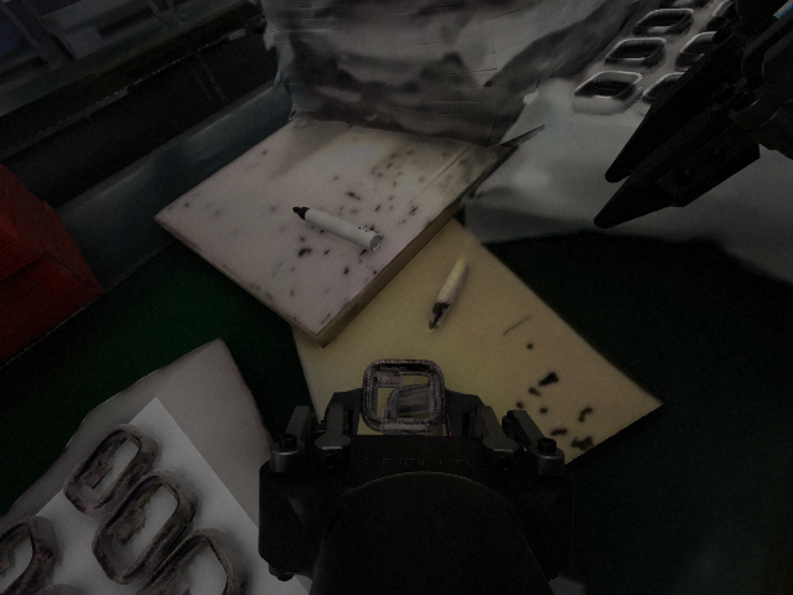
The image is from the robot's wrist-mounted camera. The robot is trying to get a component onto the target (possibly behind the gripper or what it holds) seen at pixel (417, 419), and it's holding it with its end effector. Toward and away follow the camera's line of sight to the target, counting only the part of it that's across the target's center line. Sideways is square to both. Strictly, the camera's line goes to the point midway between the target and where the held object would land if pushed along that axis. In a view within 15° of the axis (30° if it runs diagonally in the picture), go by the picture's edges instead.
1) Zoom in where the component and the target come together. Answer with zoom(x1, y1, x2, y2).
zoom(360, 330, 540, 510)
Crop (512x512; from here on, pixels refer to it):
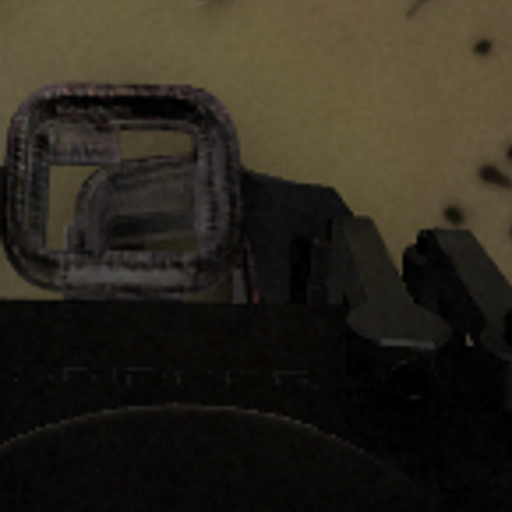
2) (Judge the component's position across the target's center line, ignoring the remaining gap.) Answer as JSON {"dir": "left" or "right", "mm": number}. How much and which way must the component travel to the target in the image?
{"dir": "right", "mm": 1.5}
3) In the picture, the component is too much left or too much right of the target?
Too much left
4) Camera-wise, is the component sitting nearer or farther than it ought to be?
farther
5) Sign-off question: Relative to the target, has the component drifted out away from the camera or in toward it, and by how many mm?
Out away from the camera, 11.5 mm
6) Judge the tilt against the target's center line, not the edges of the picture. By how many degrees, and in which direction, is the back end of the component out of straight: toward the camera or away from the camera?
8°, toward the camera
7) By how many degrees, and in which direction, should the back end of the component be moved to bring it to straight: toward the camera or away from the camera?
8°, away from the camera
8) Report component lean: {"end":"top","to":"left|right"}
{"end":"top","to":"right"}
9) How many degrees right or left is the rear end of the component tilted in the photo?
14° right.
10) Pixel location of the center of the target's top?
(163,255)
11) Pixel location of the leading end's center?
(121,194)
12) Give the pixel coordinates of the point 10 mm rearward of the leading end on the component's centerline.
(123,173)
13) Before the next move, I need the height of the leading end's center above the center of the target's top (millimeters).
10.8 mm
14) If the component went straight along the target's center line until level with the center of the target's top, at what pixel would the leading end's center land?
(133,215)
